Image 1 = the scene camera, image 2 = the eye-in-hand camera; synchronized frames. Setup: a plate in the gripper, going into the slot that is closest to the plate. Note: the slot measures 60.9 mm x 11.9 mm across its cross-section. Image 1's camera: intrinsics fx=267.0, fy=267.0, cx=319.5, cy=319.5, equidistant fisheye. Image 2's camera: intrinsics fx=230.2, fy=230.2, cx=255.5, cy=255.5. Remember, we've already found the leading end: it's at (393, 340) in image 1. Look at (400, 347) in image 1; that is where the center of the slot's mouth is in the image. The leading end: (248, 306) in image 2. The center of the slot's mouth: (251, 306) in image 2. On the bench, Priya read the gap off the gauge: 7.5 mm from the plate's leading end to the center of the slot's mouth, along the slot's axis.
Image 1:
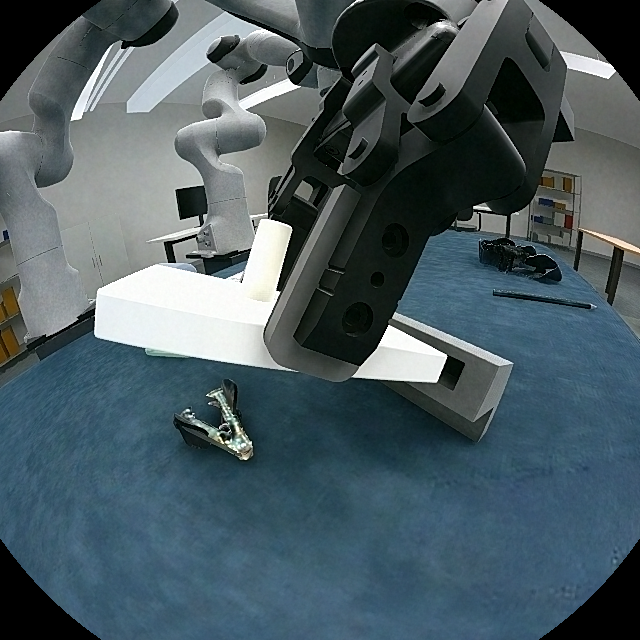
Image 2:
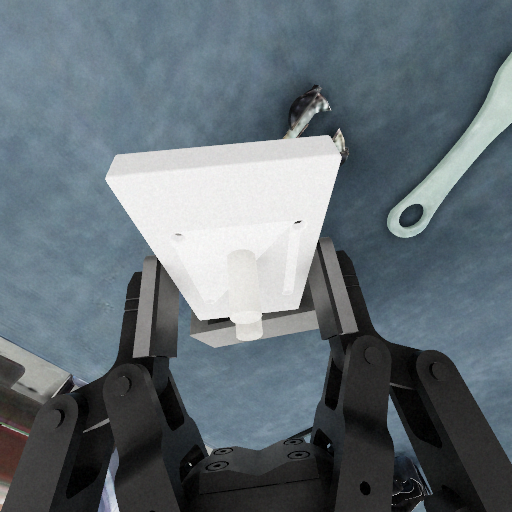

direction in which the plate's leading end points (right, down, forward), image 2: [0.04, 0.58, 0.81]
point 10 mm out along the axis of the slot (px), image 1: (387, 346)
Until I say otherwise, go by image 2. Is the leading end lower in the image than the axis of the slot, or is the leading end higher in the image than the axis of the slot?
lower
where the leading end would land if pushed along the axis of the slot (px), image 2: (252, 311)
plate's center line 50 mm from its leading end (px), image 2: (241, 260)
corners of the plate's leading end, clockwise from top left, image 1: (361, 311), (449, 356), (438, 383), (355, 330)
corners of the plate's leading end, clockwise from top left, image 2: (200, 304), (295, 293), (298, 309), (199, 320)
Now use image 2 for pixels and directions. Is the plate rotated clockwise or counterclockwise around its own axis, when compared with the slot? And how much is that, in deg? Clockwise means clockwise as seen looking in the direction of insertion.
0°
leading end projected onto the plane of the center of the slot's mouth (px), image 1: (402, 341)
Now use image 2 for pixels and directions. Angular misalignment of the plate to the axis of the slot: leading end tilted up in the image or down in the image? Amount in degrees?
down, 2°
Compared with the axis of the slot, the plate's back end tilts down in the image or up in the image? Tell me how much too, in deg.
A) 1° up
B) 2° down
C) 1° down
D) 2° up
D
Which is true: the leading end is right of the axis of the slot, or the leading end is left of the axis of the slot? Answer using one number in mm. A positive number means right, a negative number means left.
0
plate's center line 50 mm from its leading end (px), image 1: (278, 318)
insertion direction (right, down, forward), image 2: [0.28, 0.53, 0.80]
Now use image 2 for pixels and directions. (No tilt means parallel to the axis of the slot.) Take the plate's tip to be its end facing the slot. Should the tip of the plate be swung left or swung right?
It should be swung right.
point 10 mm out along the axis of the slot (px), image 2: (246, 301)
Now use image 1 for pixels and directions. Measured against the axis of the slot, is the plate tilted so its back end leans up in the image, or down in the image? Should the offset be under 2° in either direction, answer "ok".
up
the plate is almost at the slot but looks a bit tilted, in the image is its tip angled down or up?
its tip is angled down.
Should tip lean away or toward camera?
away
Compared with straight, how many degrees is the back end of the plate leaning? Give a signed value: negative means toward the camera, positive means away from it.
+14°
